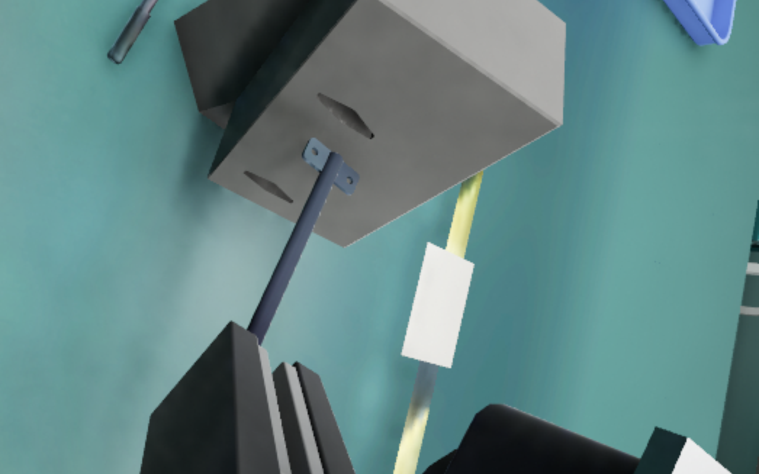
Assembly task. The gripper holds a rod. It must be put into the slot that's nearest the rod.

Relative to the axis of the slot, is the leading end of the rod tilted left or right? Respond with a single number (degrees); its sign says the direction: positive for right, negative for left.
8
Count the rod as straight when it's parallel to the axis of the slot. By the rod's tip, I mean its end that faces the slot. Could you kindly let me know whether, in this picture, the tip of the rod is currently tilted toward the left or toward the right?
The tip is tilted toward the right.
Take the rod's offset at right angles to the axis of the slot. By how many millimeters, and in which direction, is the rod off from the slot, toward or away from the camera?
4 mm away from the camera
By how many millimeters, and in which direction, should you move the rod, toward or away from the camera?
4 mm toward the camera
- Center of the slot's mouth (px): (346, 115)
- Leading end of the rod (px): (336, 156)
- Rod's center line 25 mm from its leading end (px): (303, 228)
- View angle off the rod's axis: 53°
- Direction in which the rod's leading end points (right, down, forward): [0.37, -0.82, 0.44]
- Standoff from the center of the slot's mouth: 11 mm
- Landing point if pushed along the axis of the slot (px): (344, 125)
